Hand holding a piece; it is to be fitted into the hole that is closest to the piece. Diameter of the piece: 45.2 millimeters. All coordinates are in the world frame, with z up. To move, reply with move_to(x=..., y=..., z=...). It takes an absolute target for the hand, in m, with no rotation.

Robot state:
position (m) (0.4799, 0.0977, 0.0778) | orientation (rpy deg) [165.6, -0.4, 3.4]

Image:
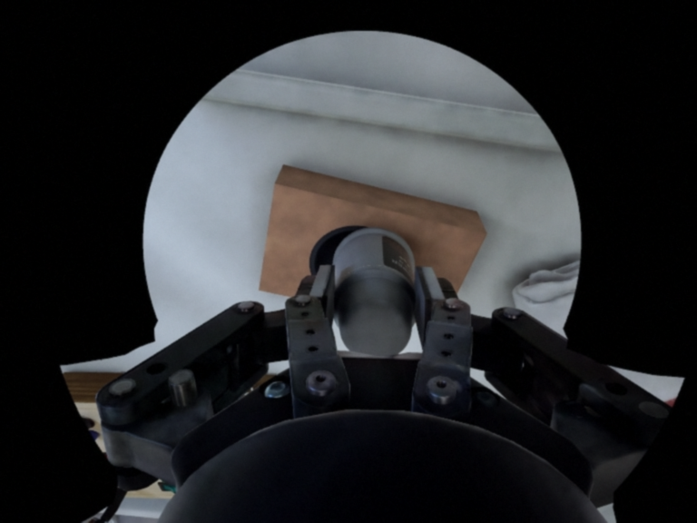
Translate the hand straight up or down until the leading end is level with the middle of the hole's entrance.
move_to(x=0.4799, y=0.0977, z=0.0717)
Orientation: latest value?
[165.6, -0.4, 3.4]
